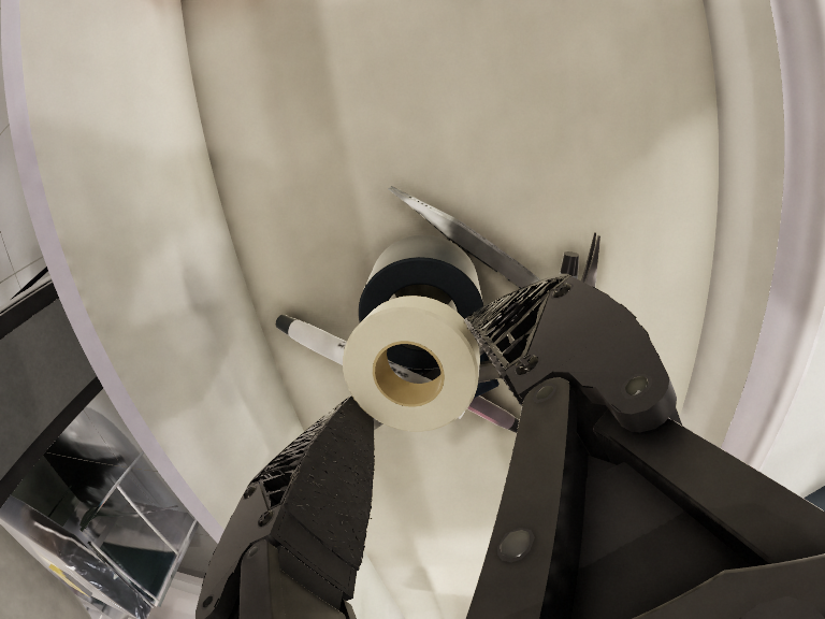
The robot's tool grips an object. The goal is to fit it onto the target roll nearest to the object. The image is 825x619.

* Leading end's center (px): (416,356)
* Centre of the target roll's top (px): (420,318)
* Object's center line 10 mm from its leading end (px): (411,367)
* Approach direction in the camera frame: [0.07, -0.45, 0.89]
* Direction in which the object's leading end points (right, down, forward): [0.19, -0.28, 0.94]
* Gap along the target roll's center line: 23.5 mm
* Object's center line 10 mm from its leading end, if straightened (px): (414,372)

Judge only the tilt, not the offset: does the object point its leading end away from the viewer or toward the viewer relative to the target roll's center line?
Away

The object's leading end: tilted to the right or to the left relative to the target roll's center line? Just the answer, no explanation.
Right

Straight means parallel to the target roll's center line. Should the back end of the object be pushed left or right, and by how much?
Right, 8°

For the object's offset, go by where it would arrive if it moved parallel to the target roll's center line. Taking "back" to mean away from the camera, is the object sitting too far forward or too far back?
too far back

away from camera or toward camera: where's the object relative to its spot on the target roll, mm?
away from camera, 3.5 mm
